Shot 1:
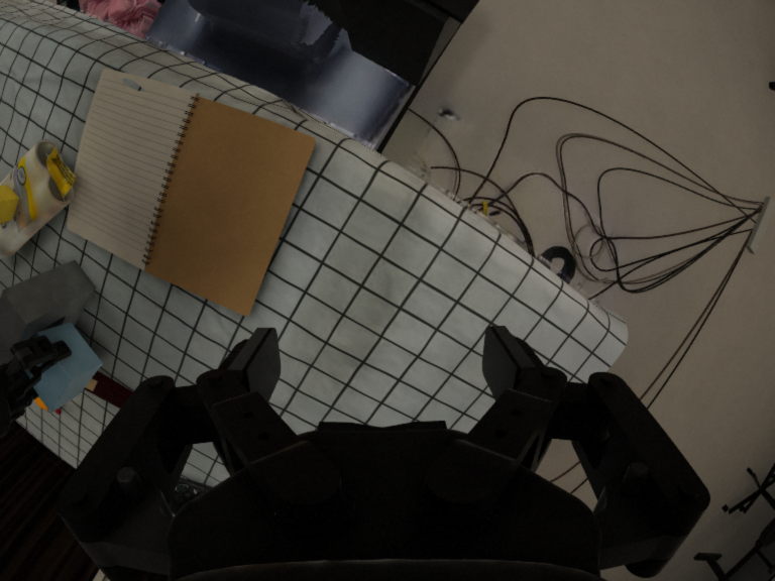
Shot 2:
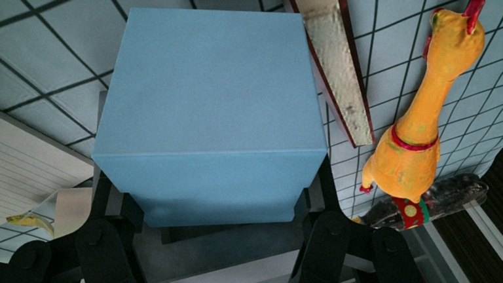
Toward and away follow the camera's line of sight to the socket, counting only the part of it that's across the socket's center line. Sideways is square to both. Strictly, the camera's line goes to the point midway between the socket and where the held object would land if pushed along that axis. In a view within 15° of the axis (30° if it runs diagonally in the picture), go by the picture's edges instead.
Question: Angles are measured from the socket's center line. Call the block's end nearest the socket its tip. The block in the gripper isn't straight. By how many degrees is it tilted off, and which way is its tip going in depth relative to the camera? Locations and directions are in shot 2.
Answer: 4°, tip away from the camera

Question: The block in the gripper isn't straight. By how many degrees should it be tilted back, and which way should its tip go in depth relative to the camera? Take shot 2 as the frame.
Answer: 4°, tip toward the camera

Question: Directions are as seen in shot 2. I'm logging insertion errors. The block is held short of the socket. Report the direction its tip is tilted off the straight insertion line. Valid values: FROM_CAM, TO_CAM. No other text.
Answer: FROM_CAM

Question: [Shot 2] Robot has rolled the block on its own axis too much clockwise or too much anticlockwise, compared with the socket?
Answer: clockwise

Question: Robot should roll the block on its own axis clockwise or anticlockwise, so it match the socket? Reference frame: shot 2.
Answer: anticlockwise
